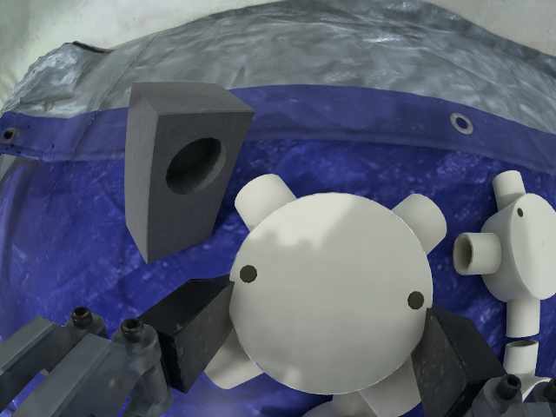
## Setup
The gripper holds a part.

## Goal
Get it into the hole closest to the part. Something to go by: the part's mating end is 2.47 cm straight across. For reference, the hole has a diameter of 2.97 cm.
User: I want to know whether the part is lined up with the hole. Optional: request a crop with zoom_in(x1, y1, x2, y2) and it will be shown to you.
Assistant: zoom_in(170, 50, 510, 390)
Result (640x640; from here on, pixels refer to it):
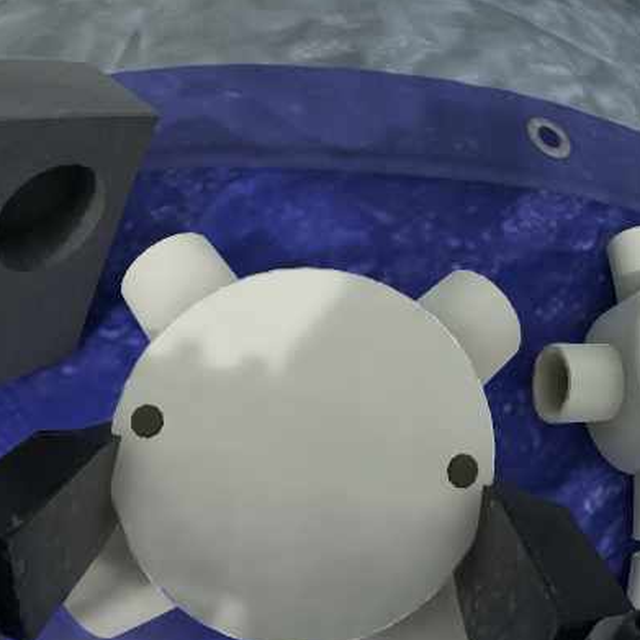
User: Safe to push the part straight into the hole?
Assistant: No. Tilt the part's back end 9° right and 4° farther from the camera, pivoting on its leading end. Move the part 12.0 mm left and 19.7 mm closer to the camera. Then push it straight in.
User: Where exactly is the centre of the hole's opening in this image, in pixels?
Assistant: (51, 221)
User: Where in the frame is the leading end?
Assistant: (165, 269)
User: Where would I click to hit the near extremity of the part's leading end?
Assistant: (148, 246)
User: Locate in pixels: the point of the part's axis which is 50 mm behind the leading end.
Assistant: (287, 442)
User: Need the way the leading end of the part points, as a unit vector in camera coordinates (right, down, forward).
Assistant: [-0.53, -0.74, 0.42]
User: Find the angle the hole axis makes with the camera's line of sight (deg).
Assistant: 50°
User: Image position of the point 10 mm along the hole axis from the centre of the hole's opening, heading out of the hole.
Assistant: (74, 248)
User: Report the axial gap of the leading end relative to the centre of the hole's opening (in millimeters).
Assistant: 18.9 mm
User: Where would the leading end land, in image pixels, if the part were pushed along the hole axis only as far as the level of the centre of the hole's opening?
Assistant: (120, 222)
